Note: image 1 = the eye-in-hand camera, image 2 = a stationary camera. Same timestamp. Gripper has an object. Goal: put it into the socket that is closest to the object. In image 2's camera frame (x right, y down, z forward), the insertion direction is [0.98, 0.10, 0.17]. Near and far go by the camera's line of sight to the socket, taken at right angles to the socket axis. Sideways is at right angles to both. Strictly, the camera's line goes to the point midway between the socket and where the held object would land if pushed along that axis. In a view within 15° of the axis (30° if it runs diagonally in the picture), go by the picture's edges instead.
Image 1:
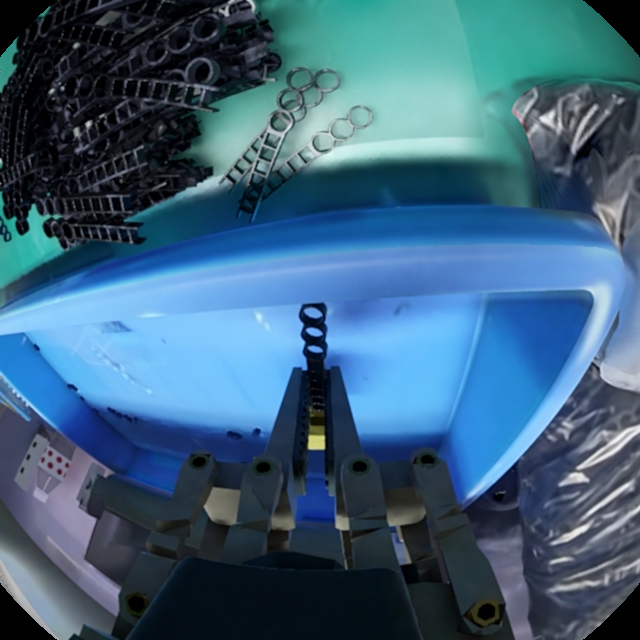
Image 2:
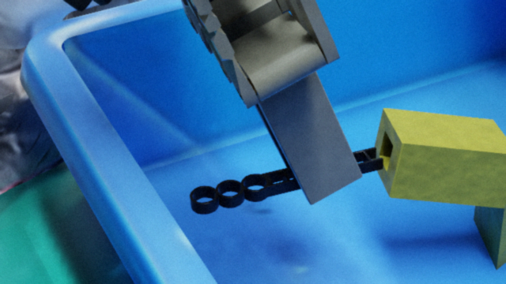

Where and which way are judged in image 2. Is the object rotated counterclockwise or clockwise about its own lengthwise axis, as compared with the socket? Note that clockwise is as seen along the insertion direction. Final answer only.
Clockwise
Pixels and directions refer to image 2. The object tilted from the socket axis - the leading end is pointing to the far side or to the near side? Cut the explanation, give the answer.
Far side
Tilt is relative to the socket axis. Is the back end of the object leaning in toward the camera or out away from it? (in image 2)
toward
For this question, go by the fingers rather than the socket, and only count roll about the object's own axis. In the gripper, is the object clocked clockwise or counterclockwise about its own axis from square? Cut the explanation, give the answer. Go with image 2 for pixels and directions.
Clockwise
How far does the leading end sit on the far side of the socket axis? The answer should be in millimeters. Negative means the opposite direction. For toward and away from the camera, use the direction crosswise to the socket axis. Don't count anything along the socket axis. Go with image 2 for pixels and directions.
-1.1
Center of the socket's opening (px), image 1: x=322, y=416
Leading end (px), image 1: x=319, y=411
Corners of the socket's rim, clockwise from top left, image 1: x=310, y=407, x=334, y=407, x=335, y=426, x=310, y=425
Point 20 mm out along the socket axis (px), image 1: x=329, y=405
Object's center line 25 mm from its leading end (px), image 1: x=317, y=382
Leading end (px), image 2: x=379, y=157
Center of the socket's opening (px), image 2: x=386, y=151
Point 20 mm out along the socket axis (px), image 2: x=331, y=145
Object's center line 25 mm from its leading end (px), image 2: x=312, y=174
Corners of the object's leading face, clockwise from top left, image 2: x=375, y=146, x=383, y=158, x=383, y=169, x=375, y=157
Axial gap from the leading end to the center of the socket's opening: 2.6 mm
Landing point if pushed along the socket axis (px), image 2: x=386, y=158
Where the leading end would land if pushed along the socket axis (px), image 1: x=318, y=413
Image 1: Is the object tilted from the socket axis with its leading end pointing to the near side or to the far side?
Near side
